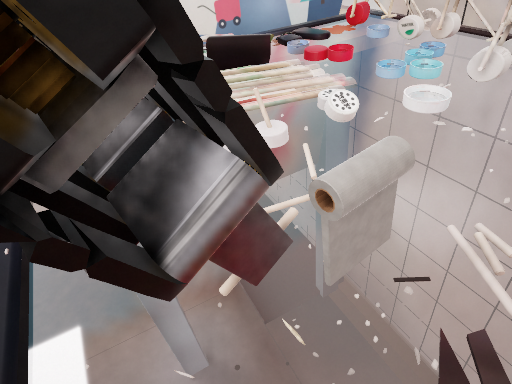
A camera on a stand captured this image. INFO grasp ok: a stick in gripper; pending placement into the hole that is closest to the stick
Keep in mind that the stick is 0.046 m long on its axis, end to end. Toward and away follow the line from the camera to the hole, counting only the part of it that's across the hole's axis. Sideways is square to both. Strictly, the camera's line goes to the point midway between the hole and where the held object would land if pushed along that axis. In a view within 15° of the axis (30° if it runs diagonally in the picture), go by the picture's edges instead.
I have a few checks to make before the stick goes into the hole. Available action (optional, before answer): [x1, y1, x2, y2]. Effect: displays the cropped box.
[260, 160, 360, 260]
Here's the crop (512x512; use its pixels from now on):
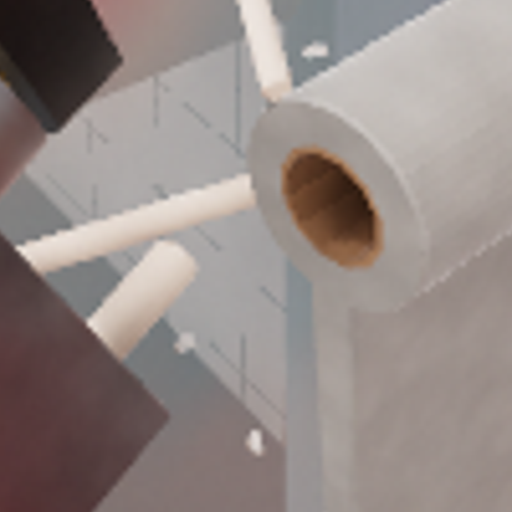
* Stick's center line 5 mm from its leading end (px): [142, 298]
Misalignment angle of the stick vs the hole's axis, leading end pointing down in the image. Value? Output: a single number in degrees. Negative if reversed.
-16
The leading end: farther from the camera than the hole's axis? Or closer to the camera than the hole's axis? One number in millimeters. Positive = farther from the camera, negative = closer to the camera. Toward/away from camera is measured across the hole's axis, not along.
5.4
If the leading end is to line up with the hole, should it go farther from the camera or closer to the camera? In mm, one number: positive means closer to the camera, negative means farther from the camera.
5.4
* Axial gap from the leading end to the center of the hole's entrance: 11.1 mm
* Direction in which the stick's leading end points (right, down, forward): [0.67, -0.74, 0.11]
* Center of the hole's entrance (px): [330, 208]
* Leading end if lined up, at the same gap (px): [233, 270]
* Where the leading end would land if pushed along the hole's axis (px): [277, 193]
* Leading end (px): [182, 253]
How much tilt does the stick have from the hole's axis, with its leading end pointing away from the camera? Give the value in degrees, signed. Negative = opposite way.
-21
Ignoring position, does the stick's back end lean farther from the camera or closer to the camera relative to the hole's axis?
Farther
